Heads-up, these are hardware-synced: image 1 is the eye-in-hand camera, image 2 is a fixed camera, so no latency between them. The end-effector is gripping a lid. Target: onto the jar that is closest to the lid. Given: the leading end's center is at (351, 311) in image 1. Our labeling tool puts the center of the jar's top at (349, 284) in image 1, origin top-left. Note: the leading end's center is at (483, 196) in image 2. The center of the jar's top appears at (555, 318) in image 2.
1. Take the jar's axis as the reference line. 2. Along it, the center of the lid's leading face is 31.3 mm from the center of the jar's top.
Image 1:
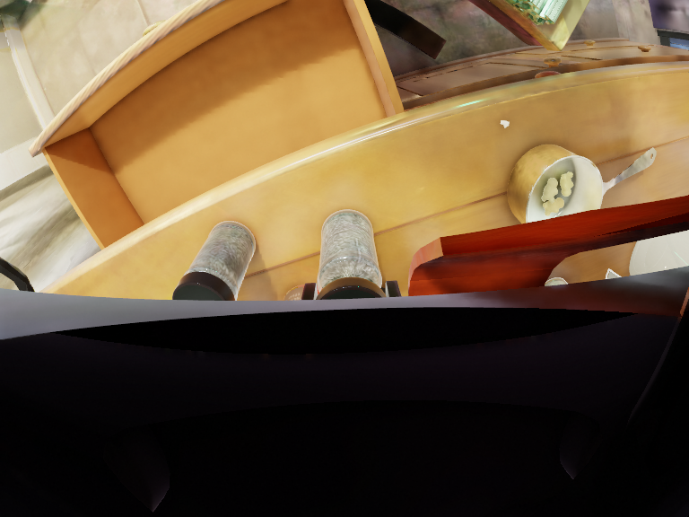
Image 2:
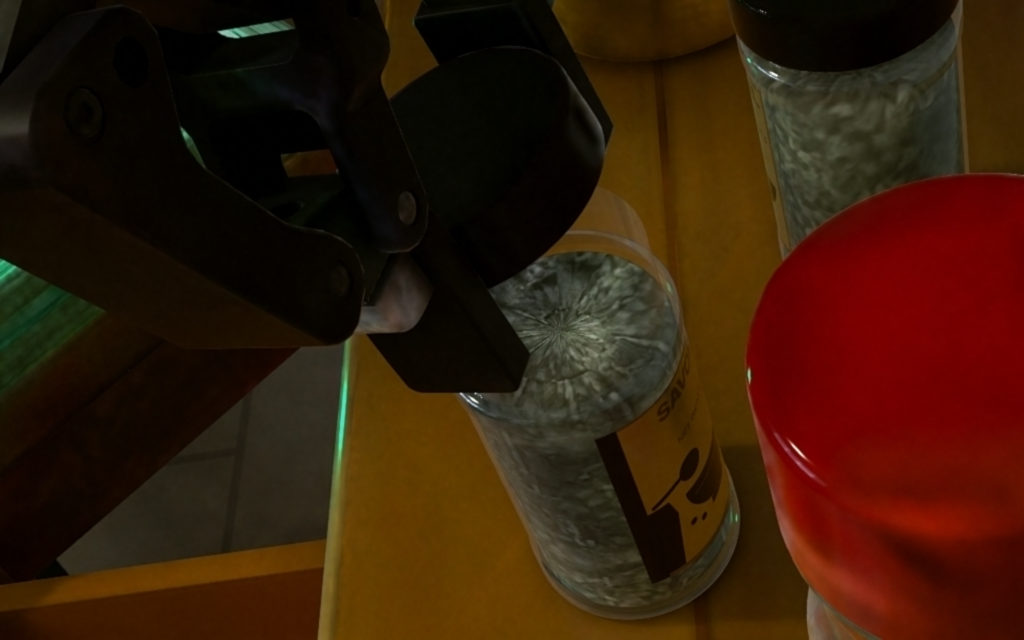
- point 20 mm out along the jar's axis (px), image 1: (350, 304)
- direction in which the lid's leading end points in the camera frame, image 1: [0.01, -0.34, 0.94]
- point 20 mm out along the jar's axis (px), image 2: (526, 245)
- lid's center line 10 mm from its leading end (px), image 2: (453, 155)
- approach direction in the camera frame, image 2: [0.26, 0.62, 0.74]
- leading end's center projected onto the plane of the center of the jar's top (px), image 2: (531, 314)
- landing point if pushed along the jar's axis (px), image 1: (350, 279)
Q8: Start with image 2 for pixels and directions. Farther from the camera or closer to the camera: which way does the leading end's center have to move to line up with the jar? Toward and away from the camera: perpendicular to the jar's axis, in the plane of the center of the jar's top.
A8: closer
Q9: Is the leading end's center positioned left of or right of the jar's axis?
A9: left
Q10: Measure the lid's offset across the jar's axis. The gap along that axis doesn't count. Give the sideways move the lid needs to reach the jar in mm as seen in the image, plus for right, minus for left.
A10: +4 mm
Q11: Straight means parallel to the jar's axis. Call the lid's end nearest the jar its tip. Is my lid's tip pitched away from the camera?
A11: No.
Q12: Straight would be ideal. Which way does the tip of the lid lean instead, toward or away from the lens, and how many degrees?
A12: Toward the lens, 7.1°
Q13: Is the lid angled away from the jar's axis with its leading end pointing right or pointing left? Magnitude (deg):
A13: 12.4 degrees right
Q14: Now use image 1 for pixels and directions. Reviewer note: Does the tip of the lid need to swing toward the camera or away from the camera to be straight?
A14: The tip needs to swing 14.2° toward the camera.
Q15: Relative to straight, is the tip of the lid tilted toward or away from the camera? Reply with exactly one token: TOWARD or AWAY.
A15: AWAY
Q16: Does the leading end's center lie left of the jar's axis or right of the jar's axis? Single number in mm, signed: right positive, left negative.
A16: +1
